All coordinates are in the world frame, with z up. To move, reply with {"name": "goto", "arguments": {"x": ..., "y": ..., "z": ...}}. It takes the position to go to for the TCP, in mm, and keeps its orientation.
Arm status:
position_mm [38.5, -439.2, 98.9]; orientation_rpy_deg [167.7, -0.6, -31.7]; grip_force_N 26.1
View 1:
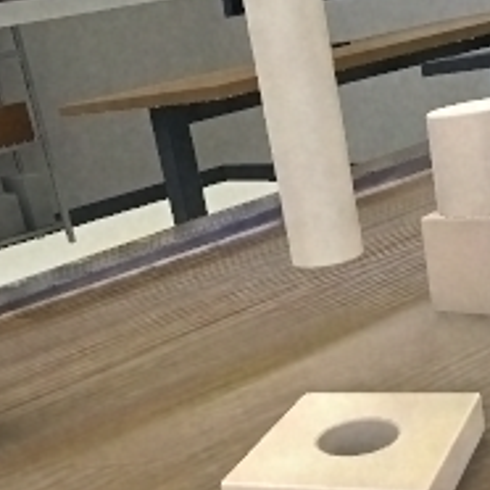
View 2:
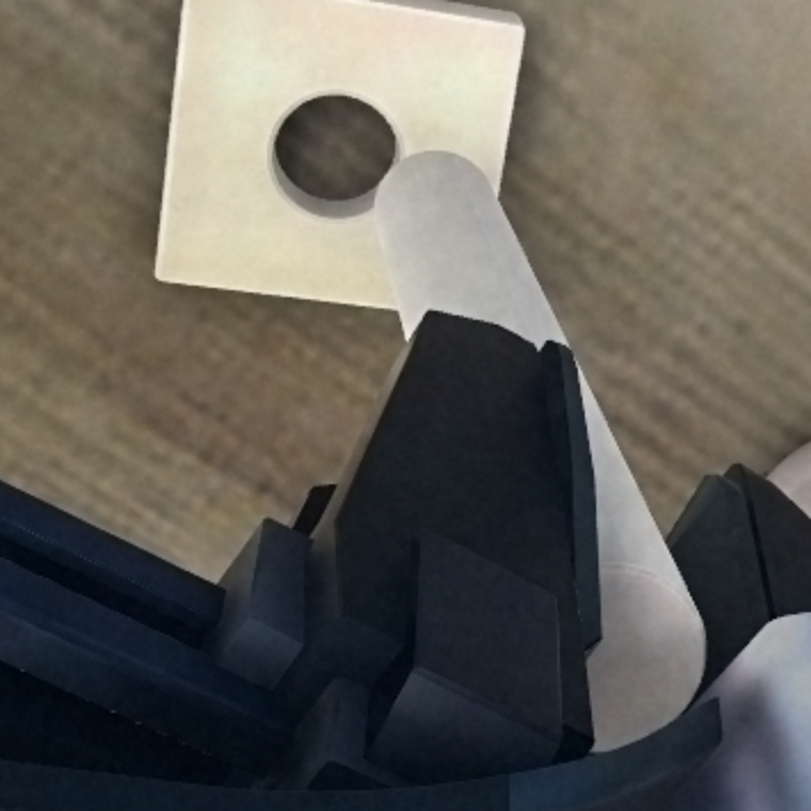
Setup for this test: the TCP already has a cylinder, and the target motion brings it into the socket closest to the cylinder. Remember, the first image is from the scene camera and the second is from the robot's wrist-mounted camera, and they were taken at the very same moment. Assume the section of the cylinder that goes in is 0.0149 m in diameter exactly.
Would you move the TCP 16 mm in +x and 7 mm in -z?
{"name": "goto", "arguments": {"x": 54.5, "y": -439.2, "z": 91.9}}
